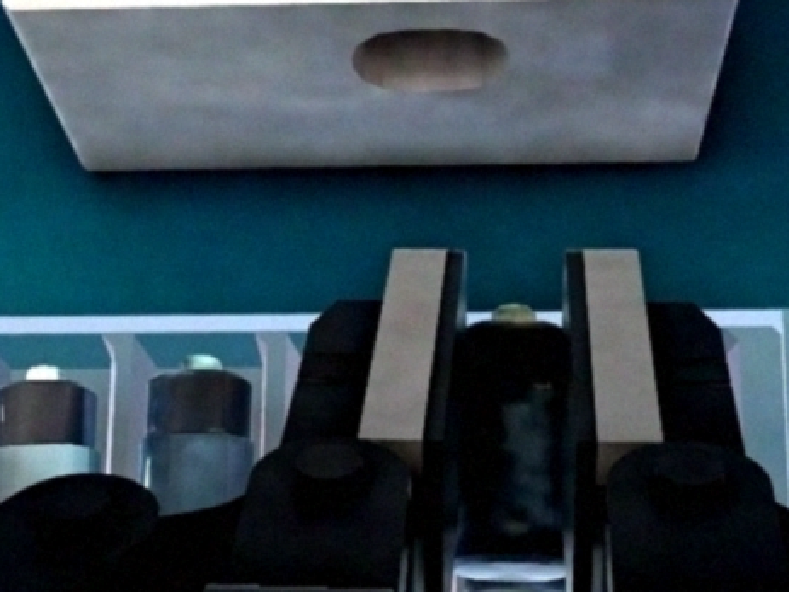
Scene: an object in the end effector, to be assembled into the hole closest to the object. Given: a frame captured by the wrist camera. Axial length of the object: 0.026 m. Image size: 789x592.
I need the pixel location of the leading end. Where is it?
(513, 309)
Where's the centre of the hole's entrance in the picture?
(431, 61)
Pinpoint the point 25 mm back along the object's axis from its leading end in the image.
(511, 557)
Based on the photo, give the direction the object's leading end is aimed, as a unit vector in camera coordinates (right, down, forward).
[0.03, -0.96, 0.28]
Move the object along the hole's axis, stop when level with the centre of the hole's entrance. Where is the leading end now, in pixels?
(510, 77)
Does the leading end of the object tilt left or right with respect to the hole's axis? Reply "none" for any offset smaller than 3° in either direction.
none
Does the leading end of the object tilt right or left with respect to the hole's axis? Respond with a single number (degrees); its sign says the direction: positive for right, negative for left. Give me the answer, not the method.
1
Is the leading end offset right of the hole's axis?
Yes
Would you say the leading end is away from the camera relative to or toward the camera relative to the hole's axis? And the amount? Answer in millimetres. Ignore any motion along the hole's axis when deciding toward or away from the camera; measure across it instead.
Away, 4 mm
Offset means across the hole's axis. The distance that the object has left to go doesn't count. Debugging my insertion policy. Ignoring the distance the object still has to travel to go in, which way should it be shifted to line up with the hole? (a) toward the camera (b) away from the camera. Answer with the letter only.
a
